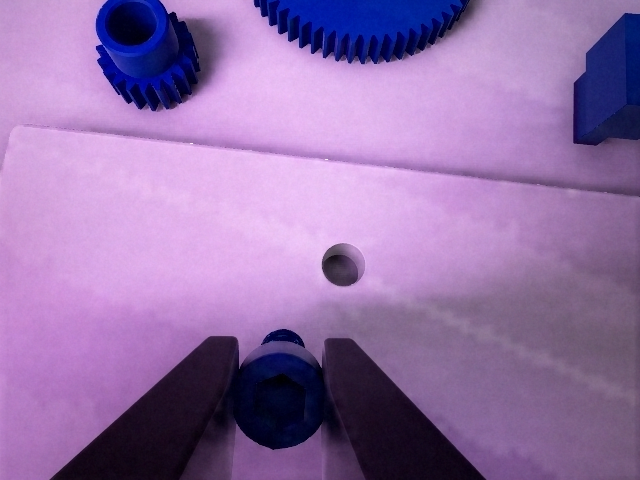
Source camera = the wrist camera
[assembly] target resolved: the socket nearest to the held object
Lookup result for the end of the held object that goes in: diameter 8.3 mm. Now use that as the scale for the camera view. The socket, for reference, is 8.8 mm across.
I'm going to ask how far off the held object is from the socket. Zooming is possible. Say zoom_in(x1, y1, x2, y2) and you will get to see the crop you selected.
zoom_in(100, 140, 440, 480)
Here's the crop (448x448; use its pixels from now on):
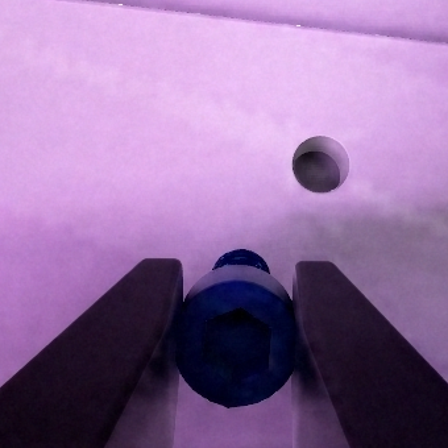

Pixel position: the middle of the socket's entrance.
(321, 164)

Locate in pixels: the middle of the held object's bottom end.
(240, 278)

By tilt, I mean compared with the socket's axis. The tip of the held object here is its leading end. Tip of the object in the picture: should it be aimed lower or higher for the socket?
lower

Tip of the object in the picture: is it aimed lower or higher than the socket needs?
higher

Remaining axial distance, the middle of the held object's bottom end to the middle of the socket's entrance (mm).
Hard to tell from nearly end-on: probably 4 to 17 mm. A side view would settle it.

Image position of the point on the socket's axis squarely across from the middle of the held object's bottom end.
(327, 151)

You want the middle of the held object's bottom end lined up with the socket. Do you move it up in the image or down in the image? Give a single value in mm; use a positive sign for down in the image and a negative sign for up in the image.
-17.8

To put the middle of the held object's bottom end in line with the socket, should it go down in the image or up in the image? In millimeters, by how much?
up, 17.8 mm

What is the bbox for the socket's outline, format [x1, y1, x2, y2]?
[292, 136, 349, 192]

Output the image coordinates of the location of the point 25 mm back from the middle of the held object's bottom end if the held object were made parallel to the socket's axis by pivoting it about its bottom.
(233, 278)

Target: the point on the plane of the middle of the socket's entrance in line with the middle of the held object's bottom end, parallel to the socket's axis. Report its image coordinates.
(243, 278)

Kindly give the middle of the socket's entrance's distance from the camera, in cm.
11.8 cm

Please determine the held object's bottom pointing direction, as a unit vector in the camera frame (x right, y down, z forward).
[-0.04, -0.03, 1.00]

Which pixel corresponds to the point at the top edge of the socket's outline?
(320, 136)
